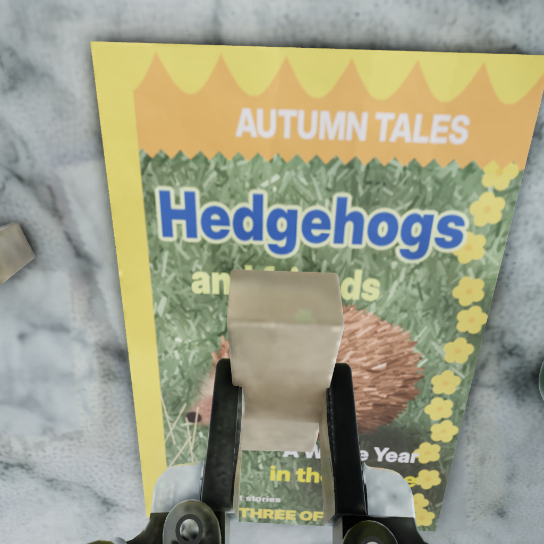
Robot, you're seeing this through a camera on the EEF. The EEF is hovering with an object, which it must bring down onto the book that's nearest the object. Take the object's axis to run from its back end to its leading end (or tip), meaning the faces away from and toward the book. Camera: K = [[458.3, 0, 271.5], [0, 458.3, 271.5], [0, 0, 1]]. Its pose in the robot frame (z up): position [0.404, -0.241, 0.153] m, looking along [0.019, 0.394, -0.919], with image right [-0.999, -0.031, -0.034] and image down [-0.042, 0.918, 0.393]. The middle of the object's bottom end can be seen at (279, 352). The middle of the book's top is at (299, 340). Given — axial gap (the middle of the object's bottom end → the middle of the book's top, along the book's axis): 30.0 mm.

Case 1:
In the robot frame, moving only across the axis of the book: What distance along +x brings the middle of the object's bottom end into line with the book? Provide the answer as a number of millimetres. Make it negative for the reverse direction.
-7.2
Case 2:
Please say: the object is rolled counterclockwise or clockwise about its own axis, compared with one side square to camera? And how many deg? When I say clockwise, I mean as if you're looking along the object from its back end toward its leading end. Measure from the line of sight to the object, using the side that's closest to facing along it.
Clockwise, 2 deg
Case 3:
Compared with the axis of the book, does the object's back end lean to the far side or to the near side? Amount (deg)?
Far side, 26 deg
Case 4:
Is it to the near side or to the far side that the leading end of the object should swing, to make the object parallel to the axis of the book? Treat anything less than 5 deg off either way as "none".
Far side
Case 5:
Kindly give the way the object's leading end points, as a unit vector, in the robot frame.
[0.03, -0.43, -0.90]
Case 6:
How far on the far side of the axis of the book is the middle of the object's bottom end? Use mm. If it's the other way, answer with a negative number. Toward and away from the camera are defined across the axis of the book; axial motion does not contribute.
-14.0
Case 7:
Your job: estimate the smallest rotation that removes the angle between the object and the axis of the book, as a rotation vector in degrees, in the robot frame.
[25, 2, 0]
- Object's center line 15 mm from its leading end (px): (279, 400)
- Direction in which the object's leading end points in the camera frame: [0.01, -0.75, 0.66]
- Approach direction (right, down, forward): [0.03, -0.39, 0.92]
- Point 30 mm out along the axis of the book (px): (301, 391)
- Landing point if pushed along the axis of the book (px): (281, 305)
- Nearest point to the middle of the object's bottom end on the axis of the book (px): (301, 391)
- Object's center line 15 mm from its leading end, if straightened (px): (278, 384)
